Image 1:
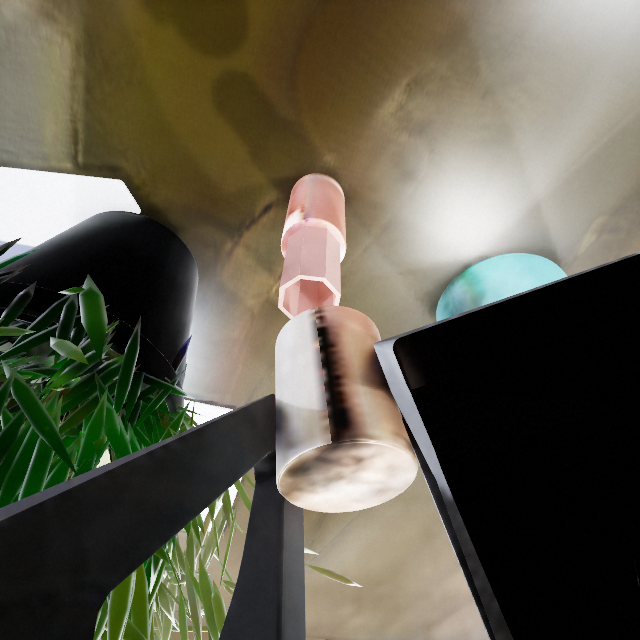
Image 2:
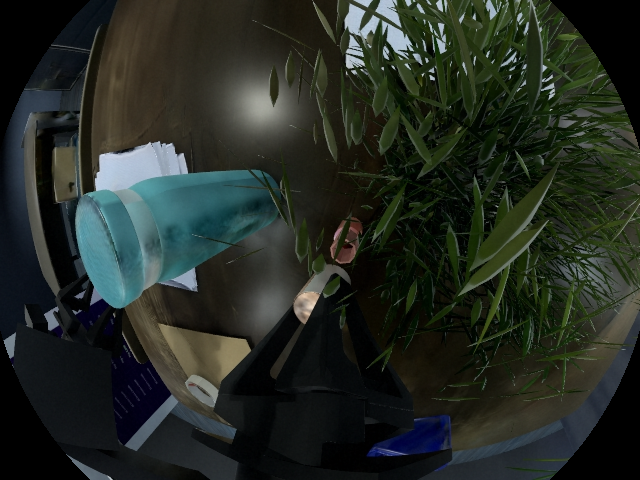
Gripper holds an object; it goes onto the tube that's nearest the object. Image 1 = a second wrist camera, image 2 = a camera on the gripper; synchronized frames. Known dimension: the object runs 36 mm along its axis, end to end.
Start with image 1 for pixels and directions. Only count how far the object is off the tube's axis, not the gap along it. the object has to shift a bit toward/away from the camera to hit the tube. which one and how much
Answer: away, 9.9 mm

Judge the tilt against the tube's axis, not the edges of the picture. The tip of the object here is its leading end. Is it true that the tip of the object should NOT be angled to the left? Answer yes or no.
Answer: yes

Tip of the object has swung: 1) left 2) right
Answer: 1

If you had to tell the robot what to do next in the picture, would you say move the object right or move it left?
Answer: I'd say move it left.

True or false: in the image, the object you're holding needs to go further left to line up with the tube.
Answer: True
